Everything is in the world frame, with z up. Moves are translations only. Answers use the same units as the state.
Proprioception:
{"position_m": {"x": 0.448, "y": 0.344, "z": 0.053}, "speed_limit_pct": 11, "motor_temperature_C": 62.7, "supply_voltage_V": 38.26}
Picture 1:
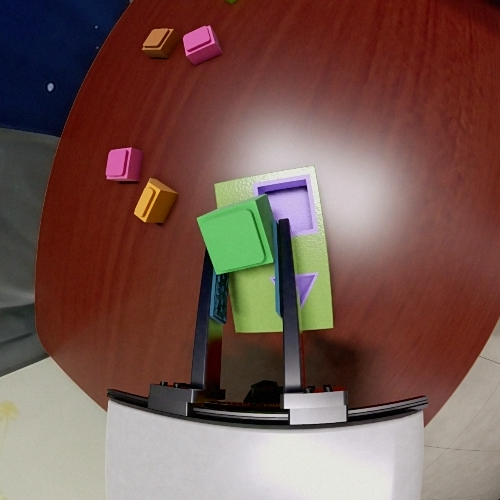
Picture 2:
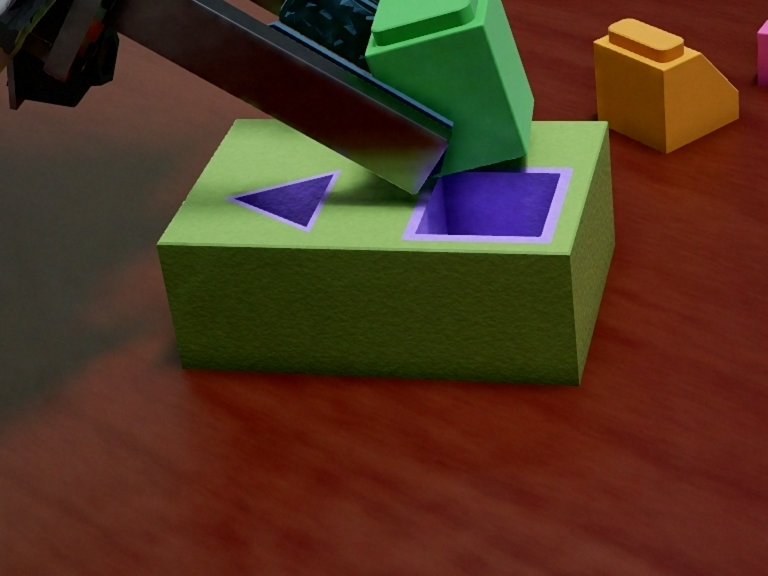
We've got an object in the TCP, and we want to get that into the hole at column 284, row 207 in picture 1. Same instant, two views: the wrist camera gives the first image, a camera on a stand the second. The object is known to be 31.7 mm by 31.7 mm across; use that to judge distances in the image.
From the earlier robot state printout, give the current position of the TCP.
{"x": 0.448, "y": 0.344, "z": 0.053}
